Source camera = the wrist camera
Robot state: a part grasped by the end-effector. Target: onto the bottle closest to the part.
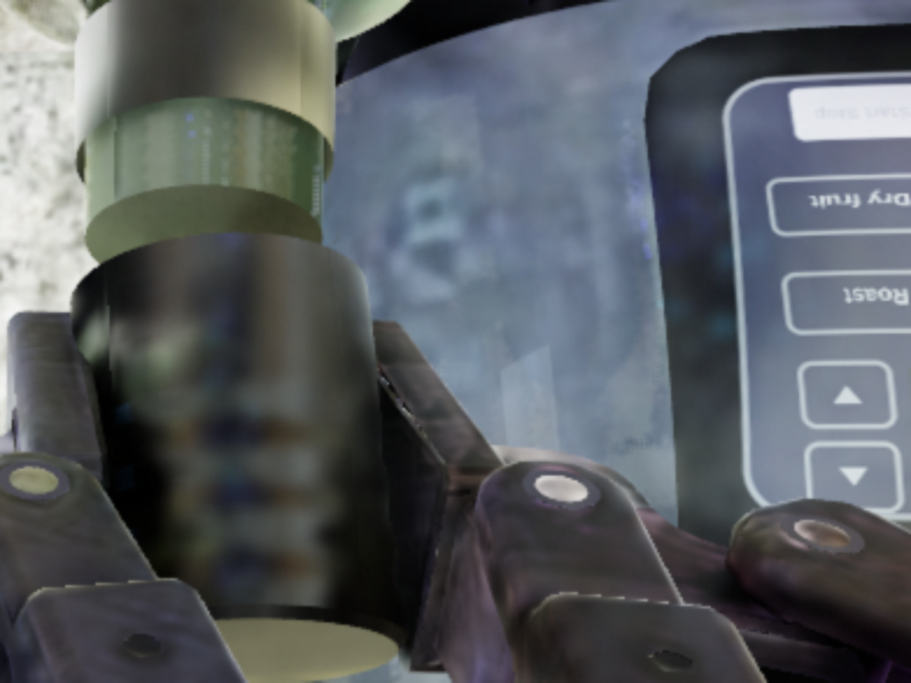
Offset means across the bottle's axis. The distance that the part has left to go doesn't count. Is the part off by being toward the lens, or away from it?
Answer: Toward the lens, 13 mm.

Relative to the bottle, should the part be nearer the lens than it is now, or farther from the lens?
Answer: Farther

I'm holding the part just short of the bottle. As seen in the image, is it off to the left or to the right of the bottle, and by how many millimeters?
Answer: To the right, 2 mm

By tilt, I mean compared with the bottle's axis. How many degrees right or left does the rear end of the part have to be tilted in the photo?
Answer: 4° left.

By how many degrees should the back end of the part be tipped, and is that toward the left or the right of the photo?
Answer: 4°, toward the left.
